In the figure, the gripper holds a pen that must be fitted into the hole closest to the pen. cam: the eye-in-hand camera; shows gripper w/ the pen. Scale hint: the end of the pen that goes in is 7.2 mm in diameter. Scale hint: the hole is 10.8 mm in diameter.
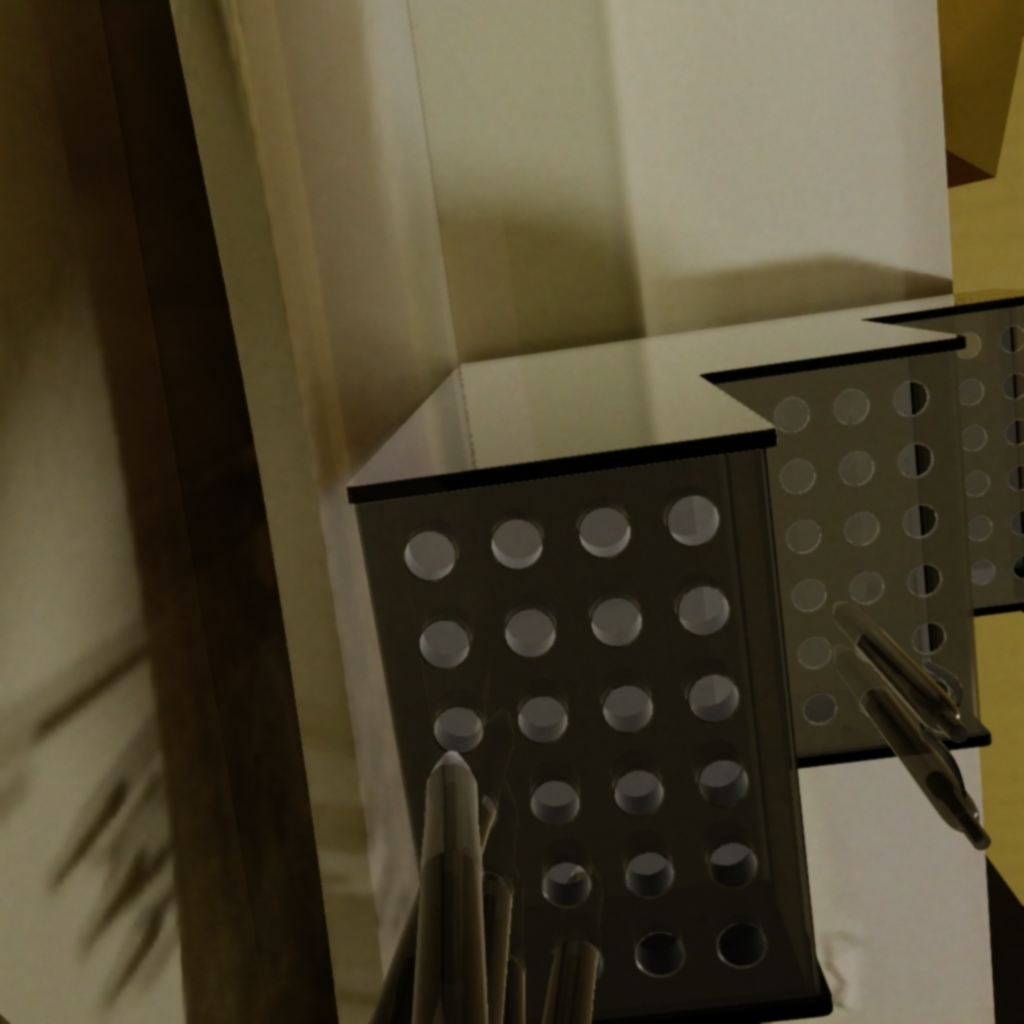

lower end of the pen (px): [451, 757]
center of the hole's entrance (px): [458, 730]
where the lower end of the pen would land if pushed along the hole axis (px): [455, 742]
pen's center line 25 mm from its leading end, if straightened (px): [439, 809]
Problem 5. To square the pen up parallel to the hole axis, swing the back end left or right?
left
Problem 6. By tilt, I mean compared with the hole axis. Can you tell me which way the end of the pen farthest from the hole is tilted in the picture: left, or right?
Right
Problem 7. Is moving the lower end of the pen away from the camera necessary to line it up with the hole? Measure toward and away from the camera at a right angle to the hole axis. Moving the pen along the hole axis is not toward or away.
no
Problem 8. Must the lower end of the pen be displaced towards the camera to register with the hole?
yes
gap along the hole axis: 8 mm
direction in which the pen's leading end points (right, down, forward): [-0.05, -0.17, 0.98]
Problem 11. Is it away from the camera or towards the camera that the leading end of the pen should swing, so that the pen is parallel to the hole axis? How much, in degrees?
towards, 3 degrees
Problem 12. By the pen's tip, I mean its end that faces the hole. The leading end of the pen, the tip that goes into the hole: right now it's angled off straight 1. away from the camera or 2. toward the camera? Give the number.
1
